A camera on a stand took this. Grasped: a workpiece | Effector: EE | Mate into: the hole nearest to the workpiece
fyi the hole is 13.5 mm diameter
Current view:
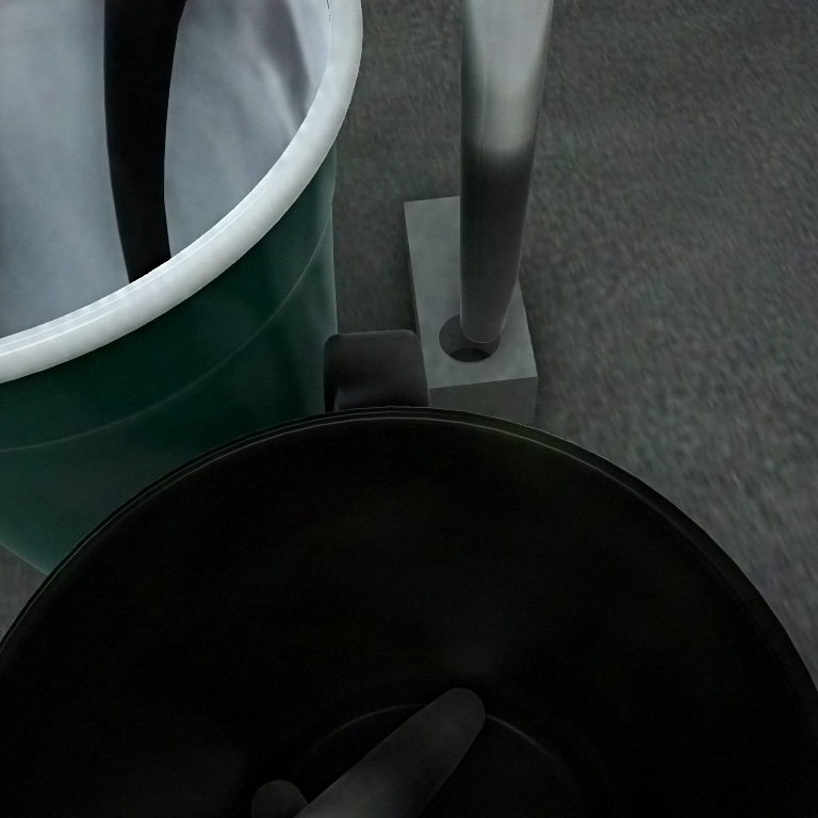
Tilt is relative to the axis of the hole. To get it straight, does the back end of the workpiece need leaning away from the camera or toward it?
Away from the camera
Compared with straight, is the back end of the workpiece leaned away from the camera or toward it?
Toward the camera
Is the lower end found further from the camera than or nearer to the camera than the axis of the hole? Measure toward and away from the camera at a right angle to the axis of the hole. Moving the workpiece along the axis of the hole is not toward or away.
further
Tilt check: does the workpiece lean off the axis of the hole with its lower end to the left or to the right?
left
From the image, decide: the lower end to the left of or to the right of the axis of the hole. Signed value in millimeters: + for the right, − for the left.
2.5
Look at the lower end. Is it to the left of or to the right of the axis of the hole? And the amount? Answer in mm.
right, 2.5 mm
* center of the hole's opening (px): (469, 337)
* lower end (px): (481, 327)
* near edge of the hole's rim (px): (469, 363)
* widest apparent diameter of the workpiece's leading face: 42 px
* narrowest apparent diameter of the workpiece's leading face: 36 px
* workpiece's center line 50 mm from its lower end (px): (499, 185)
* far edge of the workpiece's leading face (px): (481, 308)
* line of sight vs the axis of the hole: 34°
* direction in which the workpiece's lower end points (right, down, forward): [0.01, 0.41, 0.91]
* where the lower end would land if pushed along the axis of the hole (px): (481, 333)
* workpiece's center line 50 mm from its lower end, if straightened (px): (485, 162)
